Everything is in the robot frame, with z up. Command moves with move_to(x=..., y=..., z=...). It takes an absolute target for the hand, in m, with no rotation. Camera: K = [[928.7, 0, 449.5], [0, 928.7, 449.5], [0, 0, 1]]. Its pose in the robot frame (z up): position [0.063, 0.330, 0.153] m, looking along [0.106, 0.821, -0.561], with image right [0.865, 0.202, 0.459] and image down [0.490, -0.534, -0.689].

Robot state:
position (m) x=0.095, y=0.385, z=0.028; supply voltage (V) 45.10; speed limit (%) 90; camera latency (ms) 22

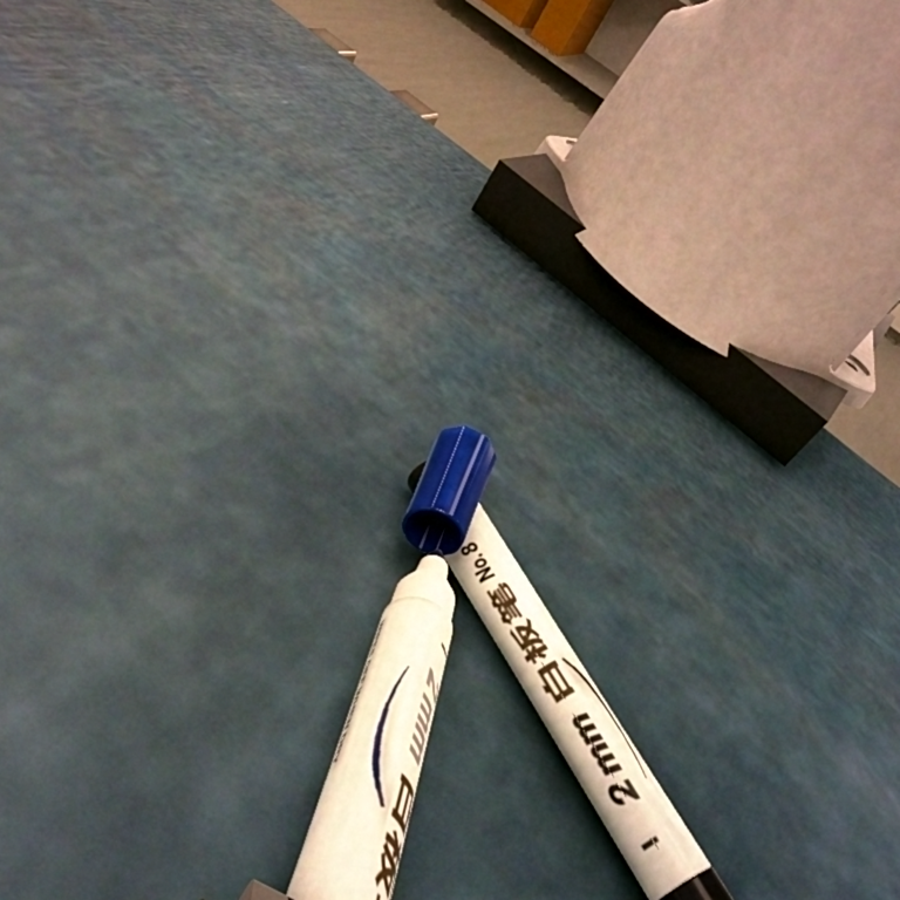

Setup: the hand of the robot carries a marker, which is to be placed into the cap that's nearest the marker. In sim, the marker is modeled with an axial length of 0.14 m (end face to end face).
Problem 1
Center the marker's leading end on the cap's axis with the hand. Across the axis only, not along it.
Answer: move_to(x=0.092, y=0.385, z=0.030)
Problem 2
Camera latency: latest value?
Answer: 22 ms
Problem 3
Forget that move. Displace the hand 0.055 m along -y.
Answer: move_to(x=0.095, y=0.330, z=0.028)
